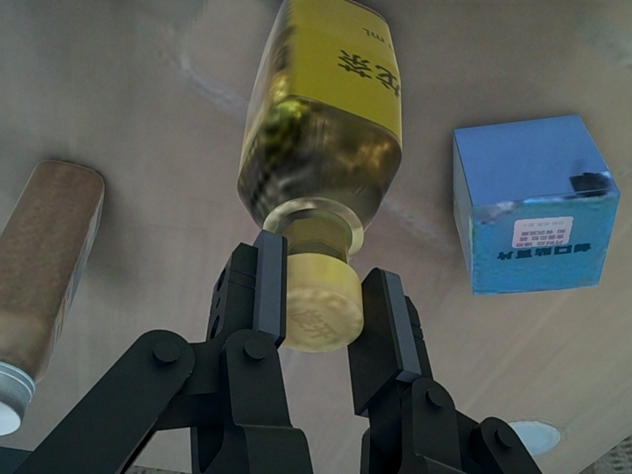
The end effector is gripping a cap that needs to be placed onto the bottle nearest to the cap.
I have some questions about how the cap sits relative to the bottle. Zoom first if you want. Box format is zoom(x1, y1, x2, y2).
zoom(150, 120, 420, 390)
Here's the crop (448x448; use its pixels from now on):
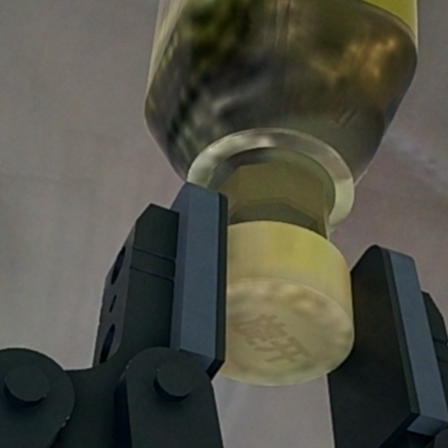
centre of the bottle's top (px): (270, 239)
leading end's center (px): (265, 273)
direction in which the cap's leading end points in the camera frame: [0.03, -0.71, 0.70]
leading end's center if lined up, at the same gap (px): (266, 326)
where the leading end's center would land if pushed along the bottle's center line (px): (270, 186)

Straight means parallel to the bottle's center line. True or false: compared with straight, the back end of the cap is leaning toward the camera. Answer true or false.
false

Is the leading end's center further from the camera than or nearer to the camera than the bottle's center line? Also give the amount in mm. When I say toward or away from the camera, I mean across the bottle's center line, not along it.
nearer, 14.9 mm

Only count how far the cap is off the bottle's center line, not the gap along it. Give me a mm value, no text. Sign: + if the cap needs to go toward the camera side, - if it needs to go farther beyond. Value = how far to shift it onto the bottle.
-14.9
